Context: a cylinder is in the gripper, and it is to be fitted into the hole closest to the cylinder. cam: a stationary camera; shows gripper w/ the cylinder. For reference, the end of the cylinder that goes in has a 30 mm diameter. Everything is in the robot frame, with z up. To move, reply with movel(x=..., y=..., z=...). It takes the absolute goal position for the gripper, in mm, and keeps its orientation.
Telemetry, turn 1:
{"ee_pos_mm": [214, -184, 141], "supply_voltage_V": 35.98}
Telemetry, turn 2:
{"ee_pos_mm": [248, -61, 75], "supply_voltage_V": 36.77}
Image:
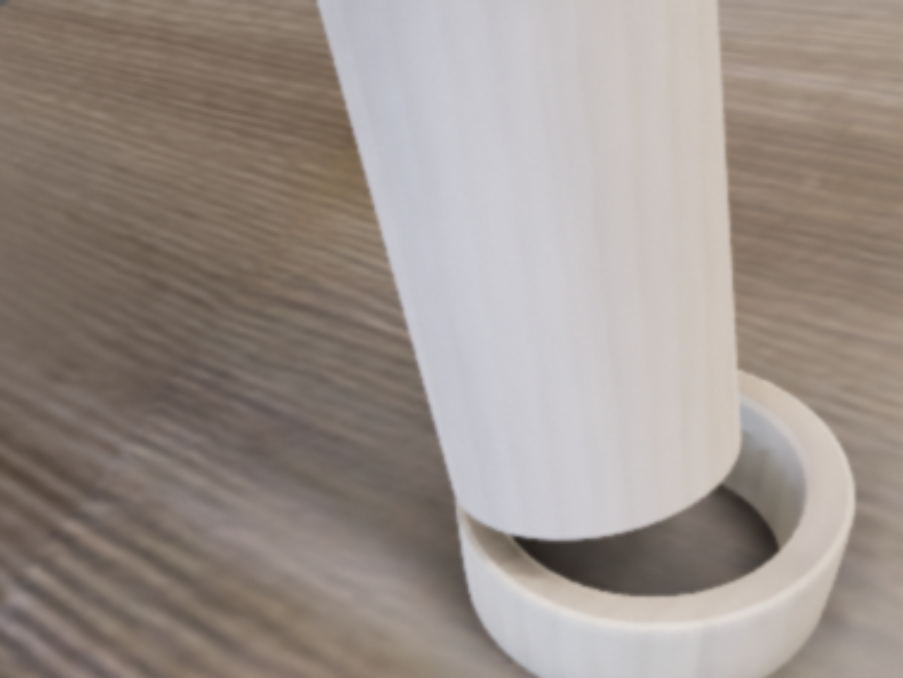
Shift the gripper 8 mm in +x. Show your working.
Now at [248, -61, 75]
Move by [8, 0, 0]
x: 248 + 8 = 256
y: -61 + 0 = -61
z: 75 + 0 = 75
=> movel(x=256, y=-61, z=75)
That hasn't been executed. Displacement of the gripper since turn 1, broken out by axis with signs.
[34, 123, -66]
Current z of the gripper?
75
